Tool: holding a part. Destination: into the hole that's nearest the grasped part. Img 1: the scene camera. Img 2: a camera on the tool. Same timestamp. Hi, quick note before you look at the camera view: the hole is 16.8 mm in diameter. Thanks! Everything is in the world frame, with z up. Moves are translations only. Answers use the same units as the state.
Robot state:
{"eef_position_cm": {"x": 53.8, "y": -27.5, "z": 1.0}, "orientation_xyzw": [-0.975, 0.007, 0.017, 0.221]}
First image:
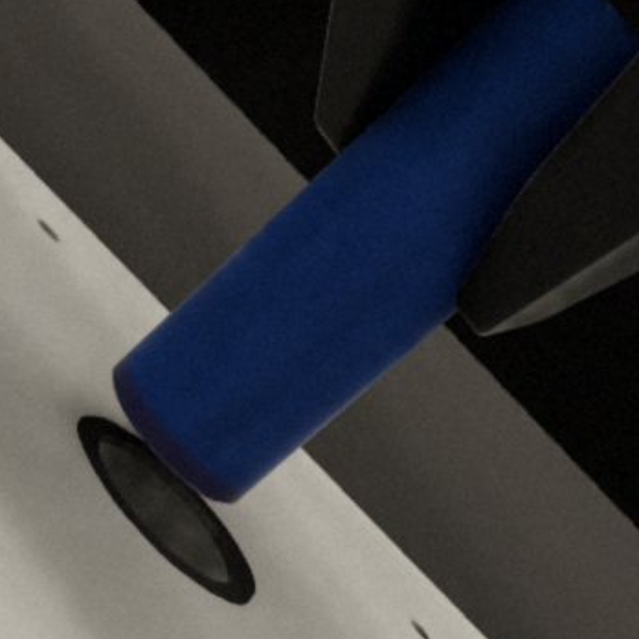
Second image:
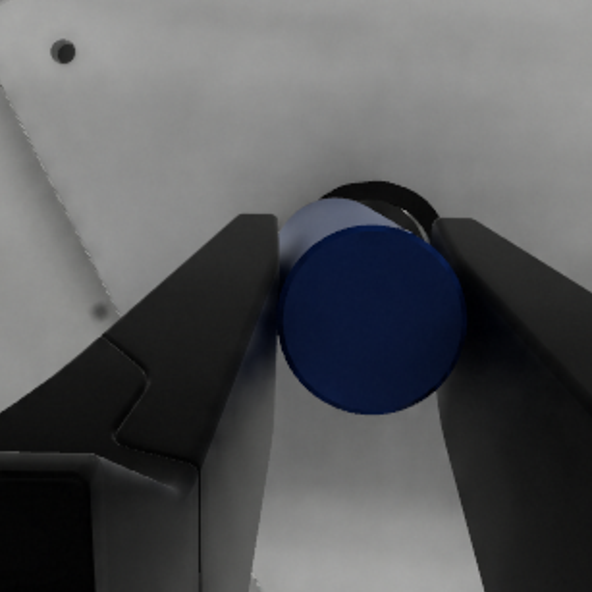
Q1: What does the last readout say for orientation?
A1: [-0.975, 0.007, 0.017, 0.221]
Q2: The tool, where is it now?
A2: {"x": 53.8, "y": -27.5, "z": 1.0}
